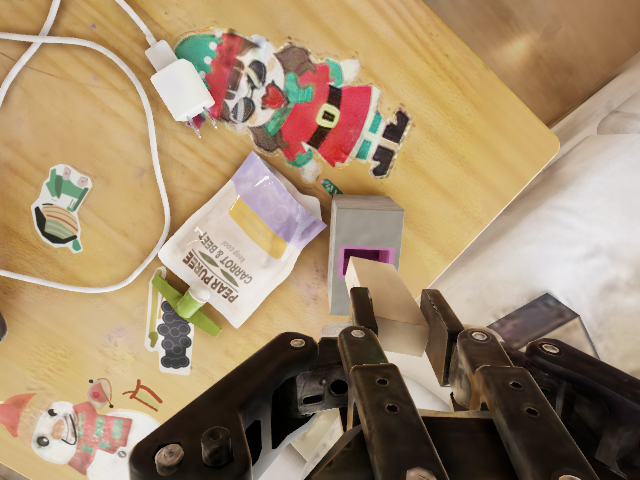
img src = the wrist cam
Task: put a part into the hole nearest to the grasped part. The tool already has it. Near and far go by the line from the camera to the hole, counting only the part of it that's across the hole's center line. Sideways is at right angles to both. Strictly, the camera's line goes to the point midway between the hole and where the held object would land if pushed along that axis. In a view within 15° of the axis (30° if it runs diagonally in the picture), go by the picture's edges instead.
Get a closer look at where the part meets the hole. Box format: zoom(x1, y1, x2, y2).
zoom(260, 190, 430, 360)
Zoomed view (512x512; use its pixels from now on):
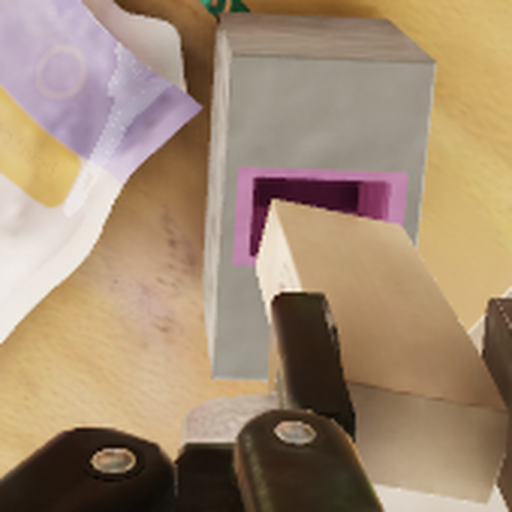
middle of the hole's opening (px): (319, 219)
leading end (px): (328, 245)
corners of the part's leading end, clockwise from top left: (272, 198), (402, 224), (383, 292), (255, 266)
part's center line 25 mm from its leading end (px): (349, 296)
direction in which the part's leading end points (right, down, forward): [-0.02, -0.26, 0.96]
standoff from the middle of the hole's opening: 32.2 mm
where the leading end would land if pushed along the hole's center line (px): (307, 193)
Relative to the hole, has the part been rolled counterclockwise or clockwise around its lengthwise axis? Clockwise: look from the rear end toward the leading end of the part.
clockwise
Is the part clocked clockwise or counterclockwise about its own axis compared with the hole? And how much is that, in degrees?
10 deg clockwise
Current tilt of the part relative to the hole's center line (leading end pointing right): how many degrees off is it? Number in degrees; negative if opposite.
0
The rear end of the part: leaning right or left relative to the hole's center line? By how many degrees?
0 deg
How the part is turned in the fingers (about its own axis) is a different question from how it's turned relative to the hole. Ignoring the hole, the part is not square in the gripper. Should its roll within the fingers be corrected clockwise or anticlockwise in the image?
Anticlockwise
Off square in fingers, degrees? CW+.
+11°
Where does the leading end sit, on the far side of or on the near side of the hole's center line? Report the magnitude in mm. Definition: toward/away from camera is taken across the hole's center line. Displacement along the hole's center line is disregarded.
6.5 mm to the near side
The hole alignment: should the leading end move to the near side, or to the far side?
far side
